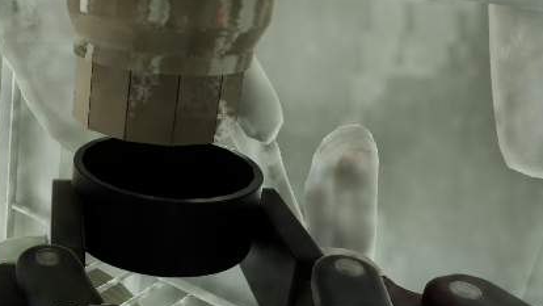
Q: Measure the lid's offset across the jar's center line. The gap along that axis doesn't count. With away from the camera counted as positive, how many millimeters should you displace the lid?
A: 5.3 mm
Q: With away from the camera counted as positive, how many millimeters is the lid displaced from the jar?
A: -5.3 mm
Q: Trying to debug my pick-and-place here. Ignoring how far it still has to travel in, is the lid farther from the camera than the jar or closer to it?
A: Closer
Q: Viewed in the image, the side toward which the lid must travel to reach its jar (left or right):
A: Left
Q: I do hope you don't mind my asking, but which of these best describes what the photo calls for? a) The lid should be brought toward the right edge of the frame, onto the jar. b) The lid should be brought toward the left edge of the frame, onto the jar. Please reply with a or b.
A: b
